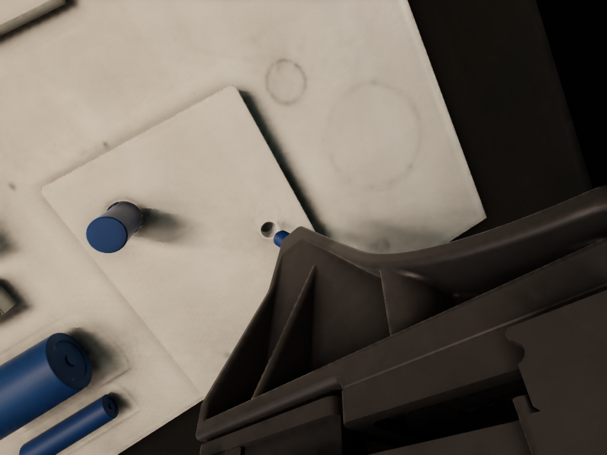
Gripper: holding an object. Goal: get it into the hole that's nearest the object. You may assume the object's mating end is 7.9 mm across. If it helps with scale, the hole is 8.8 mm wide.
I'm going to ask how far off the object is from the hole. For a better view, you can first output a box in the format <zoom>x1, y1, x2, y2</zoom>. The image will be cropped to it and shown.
<zoom>220, 190, 320, 290</zoom>
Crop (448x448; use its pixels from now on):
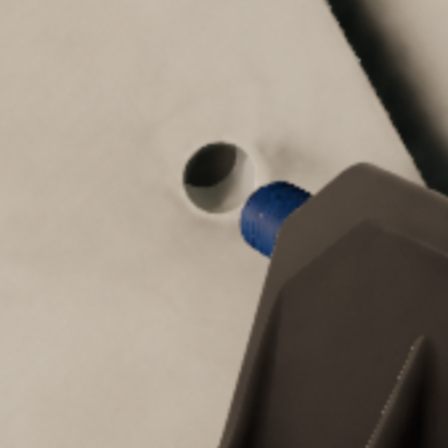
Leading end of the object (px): (274, 216)
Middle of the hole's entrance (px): (220, 178)
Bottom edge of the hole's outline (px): (220, 213)
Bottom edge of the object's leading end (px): (274, 253)
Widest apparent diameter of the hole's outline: 72 px
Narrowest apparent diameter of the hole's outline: 69 px
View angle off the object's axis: 27 deg
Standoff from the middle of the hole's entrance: 33.4 mm
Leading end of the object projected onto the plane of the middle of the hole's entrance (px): (222, 149)
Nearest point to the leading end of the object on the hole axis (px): (271, 250)
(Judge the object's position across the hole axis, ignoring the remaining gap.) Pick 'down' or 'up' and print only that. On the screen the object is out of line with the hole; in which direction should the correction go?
down
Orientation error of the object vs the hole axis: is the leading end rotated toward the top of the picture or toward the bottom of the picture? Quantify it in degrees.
Can't tell exactly from this view: probably between 23 deg up and 11 deg down. A closer look or another angle would help.
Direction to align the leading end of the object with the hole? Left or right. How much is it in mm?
0.3 mm left
